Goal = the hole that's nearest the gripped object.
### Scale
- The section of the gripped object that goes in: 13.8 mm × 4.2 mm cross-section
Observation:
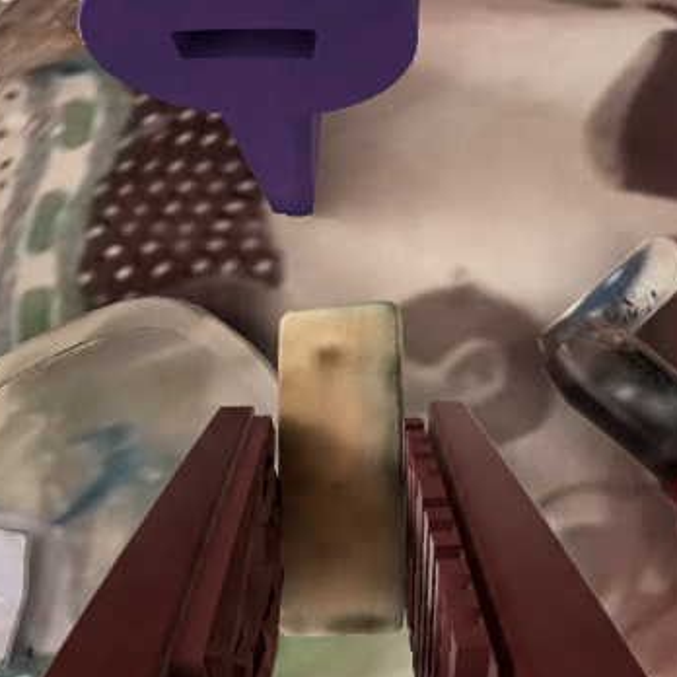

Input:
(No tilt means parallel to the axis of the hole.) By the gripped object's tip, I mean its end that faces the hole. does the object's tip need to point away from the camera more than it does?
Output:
yes
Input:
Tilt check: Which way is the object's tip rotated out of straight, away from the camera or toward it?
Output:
The tip is rotated 8° toward the camera.
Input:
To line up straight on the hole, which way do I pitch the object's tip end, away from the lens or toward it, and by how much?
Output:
Away from the lens, 8°
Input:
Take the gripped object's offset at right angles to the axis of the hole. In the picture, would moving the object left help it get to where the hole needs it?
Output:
Yes
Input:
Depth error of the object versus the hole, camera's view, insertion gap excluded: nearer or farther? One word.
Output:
farther
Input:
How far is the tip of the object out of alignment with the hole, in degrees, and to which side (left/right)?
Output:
6 degrees, left
